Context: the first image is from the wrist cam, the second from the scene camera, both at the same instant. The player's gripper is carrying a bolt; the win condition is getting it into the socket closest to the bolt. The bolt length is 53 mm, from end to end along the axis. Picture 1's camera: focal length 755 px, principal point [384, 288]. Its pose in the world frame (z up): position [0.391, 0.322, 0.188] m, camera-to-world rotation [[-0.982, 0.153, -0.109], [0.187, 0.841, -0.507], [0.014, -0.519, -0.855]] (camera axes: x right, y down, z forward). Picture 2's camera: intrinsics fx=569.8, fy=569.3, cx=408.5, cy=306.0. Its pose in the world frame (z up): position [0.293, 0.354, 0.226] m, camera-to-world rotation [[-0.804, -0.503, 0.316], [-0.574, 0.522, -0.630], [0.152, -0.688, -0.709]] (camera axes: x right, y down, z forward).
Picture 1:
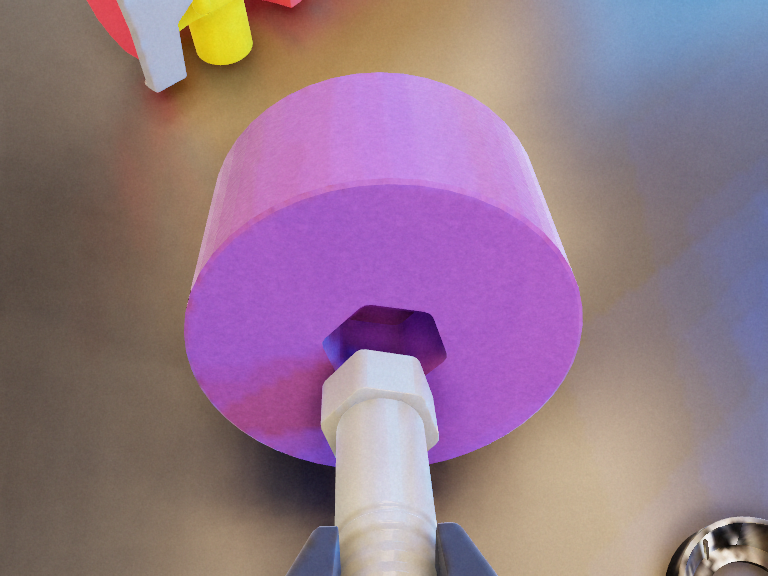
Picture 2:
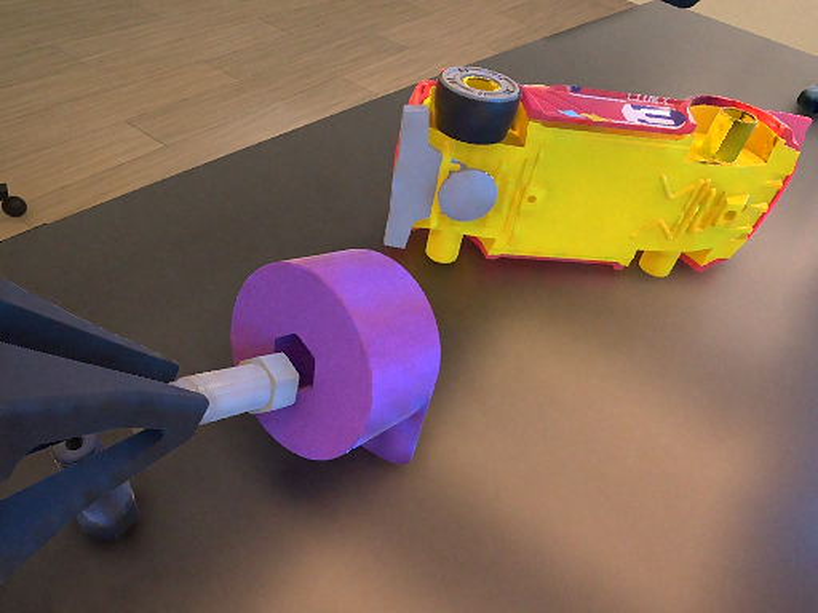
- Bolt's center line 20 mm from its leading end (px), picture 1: [382, 470]
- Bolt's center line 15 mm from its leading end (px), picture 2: [245, 388]
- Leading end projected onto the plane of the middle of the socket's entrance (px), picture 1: [377, 380]
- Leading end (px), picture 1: [378, 392]
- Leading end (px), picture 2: [278, 380]
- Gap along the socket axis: 3 mm
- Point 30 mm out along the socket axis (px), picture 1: [394, 490]
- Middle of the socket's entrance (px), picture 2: [293, 363]
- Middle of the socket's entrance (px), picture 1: [385, 350]
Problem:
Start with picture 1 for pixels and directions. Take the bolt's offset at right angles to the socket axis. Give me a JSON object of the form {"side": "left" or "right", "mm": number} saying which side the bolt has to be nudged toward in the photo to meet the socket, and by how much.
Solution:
{"side": "right", "mm": 2}
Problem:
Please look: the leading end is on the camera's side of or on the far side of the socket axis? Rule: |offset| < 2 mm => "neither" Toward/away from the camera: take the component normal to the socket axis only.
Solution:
Far side
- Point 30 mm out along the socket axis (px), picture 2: [220, 390]
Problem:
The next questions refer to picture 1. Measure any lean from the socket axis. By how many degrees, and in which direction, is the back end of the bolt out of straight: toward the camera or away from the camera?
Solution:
9°, toward the camera
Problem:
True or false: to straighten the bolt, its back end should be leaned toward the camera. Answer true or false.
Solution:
false
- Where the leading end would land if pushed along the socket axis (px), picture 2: [284, 377]
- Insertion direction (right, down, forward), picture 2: [0.60, -0.19, 0.78]
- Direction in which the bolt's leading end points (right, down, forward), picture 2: [0.54, -0.07, 0.84]
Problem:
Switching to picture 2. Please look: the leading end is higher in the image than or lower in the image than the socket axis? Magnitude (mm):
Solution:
Lower, 4 mm
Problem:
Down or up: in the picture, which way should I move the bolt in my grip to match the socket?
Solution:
up
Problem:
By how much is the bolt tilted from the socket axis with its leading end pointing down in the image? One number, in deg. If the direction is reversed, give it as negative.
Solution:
5
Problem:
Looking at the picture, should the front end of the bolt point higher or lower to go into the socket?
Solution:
higher
